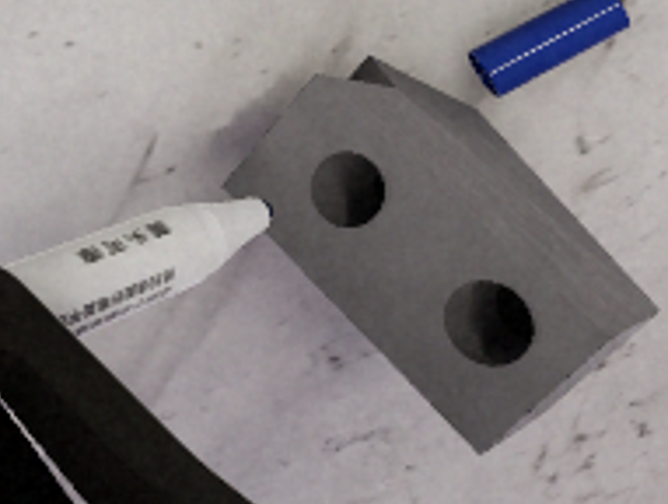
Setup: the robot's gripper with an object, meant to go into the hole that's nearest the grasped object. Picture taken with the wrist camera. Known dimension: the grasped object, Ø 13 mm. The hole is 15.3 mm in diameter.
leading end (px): (271, 208)
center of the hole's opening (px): (346, 189)
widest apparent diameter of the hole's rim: 77 px
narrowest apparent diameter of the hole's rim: 73 px
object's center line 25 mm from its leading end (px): (187, 242)
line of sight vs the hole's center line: 22°
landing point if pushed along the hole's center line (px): (341, 204)
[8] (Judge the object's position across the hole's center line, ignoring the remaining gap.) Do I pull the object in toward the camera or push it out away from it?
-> Pull it in toward the camera, 1.3 mm.
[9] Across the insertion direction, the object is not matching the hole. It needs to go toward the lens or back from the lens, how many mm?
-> Toward the lens, 1.3 mm.
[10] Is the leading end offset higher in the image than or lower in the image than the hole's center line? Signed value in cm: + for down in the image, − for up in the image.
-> 0.30
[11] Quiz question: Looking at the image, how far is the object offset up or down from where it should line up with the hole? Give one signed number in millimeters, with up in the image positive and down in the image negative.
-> -3.0 mm
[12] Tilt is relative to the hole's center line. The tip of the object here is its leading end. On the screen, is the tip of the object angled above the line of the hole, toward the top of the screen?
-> Yes
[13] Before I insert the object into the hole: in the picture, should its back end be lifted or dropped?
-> Lifted
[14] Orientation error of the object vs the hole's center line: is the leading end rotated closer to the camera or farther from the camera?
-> closer
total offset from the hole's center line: 0.33 cm
